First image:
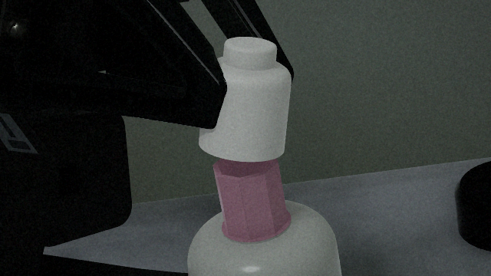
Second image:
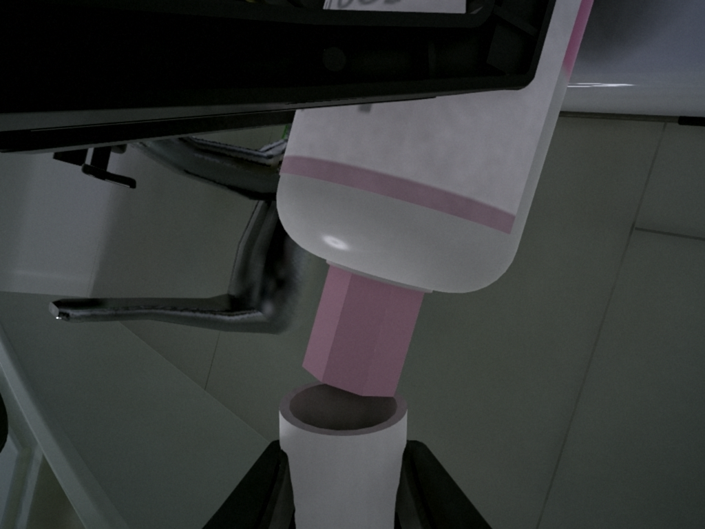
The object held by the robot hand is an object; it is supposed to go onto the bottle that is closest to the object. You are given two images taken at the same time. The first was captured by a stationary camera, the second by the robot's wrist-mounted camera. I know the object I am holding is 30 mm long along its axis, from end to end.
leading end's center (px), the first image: (241, 146)
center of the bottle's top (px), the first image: (245, 163)
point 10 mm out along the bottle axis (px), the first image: (239, 131)
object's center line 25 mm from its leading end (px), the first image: (249, 59)
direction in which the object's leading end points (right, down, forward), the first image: [-0.09, 0.94, 0.34]
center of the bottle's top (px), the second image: (350, 376)
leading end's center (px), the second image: (343, 403)
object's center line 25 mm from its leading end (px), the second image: (342, 524)
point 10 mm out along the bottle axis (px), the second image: (336, 427)
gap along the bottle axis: 5 mm
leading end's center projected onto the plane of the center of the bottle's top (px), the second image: (350, 376)
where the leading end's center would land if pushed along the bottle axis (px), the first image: (244, 162)
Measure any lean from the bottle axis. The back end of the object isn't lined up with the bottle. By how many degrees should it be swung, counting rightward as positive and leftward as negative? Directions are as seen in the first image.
-15°
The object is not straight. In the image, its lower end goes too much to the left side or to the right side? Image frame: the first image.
left
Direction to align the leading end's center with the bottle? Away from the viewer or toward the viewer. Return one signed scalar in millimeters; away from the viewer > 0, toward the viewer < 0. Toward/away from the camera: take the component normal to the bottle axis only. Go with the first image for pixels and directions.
0
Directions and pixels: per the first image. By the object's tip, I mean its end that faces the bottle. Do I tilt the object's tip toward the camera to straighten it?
No.
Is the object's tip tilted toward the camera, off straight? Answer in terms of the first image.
Yes.
